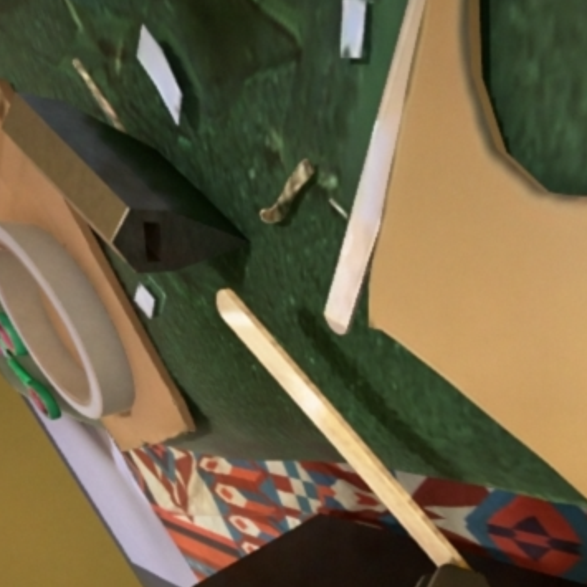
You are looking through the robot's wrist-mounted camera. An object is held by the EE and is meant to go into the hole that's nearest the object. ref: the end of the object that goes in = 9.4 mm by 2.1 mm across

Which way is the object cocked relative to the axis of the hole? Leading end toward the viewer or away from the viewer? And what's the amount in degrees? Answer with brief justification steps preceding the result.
If it were straight, the object would be seen about 47° from end-on
It's seen about 56° from end-on
Its rear end leans 56 - 47 = 9° away from the viewer, so its leading end points toward the viewer
Final answer: 9 degrees toward

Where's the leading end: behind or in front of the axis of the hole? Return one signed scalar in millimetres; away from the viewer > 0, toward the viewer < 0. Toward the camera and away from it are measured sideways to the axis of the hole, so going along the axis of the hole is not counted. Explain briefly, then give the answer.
Leading end at x=220, y=296, hole at x=153, y=242
Gap along the axis ≈ 30.6 mm
Pushed straight in, it lands at x=149, y=224
Its miss has a component of 16.8 px toward the viewer
Scale that way ≈ 3.79 px/mm
Offset = 16.8 / 3.79 = 4.4 mm
Final answer: -4.4

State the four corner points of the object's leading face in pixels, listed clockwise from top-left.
x=218, y=285, x=224, y=284, x=222, y=305, x=215, y=307

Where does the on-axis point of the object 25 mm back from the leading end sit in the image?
x=280, y=366

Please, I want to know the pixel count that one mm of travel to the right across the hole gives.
3.4

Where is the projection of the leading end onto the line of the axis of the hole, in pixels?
x=221, y=312

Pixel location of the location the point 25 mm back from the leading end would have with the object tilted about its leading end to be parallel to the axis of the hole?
x=279, y=357
